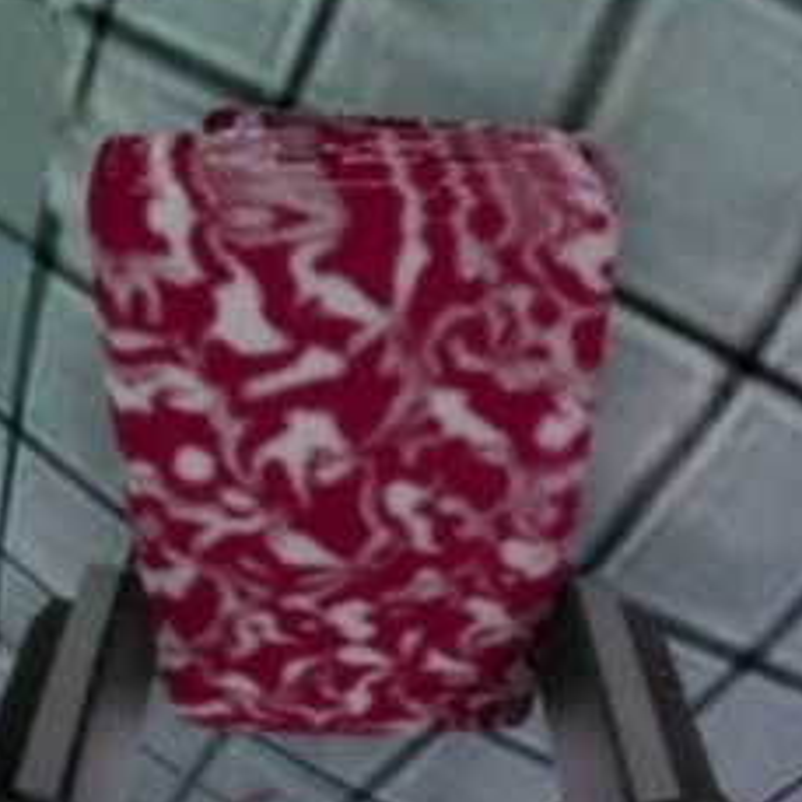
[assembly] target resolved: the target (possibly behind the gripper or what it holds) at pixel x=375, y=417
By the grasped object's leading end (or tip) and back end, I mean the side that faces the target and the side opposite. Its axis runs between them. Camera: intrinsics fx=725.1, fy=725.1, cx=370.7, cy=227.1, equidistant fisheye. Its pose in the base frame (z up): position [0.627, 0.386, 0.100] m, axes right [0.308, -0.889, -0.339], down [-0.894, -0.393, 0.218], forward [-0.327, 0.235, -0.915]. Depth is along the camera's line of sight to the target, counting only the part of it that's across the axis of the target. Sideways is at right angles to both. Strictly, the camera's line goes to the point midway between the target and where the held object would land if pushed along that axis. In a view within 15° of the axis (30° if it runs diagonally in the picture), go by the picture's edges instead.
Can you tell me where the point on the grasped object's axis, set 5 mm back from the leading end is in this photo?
[341, 487]

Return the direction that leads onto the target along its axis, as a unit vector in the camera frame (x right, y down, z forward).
[0.34, -0.22, 0.92]

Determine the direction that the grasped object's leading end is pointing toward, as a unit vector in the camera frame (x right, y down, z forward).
[-0.03, -0.24, 0.97]

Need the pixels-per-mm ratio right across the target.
6.7

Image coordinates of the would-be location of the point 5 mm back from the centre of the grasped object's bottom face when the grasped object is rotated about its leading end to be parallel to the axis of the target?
[327, 485]

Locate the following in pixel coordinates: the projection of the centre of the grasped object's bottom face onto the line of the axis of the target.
[339, 463]

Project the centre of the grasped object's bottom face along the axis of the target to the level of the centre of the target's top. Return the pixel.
[377, 419]

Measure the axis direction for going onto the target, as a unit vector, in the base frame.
[0.00, 0.00, -1.00]

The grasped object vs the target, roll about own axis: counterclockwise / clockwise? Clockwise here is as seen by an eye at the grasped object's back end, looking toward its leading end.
counterclockwise

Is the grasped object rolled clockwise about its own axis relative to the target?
no

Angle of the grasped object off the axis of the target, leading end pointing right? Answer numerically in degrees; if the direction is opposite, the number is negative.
-18

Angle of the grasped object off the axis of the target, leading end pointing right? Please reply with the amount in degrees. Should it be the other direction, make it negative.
-18

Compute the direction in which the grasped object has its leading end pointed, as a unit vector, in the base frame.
[-0.11, 0.35, -0.93]

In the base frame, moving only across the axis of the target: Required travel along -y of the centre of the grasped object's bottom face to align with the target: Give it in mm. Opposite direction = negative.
0
